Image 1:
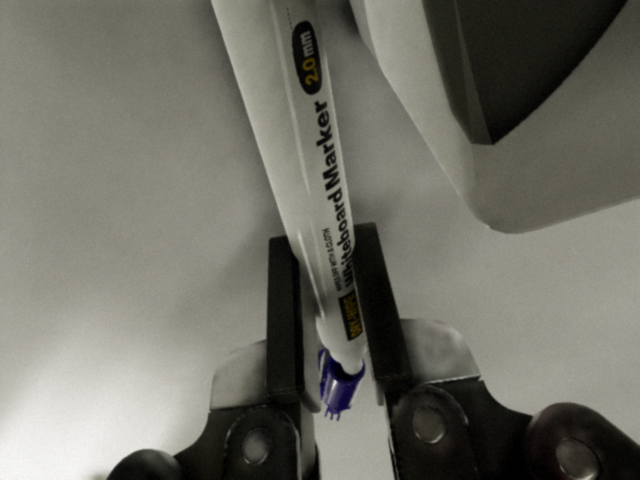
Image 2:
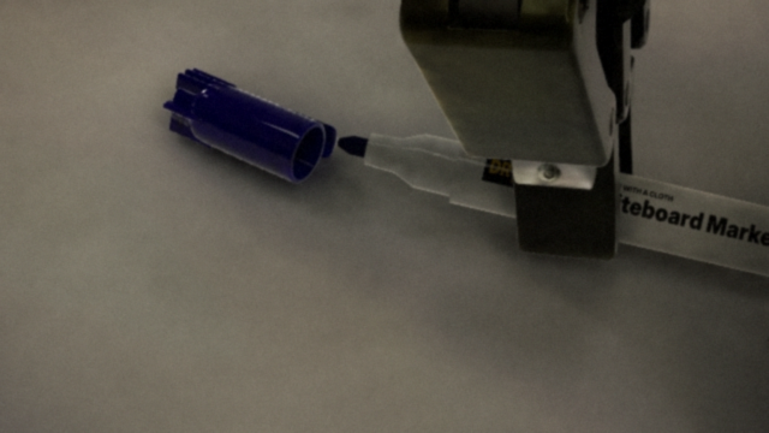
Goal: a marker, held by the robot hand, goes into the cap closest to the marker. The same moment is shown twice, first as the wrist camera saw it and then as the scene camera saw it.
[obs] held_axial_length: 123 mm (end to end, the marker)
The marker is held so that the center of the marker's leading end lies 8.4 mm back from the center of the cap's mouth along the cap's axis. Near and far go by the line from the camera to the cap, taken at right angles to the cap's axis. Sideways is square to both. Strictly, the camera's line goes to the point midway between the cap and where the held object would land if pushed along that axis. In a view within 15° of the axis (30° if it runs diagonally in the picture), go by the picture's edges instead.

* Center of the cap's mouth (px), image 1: (346, 365)
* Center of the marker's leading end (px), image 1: (354, 374)
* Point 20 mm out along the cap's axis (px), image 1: (354, 338)
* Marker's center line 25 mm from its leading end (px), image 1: (345, 337)
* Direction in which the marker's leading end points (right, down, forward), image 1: [0.18, 0.73, 0.65]
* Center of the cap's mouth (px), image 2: (308, 153)
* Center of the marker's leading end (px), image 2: (337, 141)
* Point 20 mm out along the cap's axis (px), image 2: (381, 184)
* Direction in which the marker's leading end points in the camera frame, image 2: [-0.96, -0.23, 0.15]
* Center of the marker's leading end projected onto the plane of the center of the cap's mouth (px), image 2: (306, 128)
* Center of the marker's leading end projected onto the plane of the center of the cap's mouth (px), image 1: (351, 384)
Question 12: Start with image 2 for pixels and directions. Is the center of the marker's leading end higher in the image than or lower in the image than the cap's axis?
Higher
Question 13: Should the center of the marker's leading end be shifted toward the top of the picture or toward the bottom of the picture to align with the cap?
Down
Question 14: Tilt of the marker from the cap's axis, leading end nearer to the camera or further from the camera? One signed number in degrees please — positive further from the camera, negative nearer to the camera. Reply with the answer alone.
-13
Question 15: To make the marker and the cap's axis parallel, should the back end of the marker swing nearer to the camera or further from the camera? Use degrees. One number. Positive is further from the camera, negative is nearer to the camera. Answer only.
-13
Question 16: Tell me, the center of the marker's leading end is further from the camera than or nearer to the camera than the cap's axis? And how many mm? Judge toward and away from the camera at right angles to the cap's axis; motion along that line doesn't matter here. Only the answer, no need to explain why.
6.1 mm nearer
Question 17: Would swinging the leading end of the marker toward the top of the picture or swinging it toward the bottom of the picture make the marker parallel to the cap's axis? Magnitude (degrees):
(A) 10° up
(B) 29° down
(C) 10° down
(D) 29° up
A
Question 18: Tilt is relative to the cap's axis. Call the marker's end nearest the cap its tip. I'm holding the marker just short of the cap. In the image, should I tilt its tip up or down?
Up
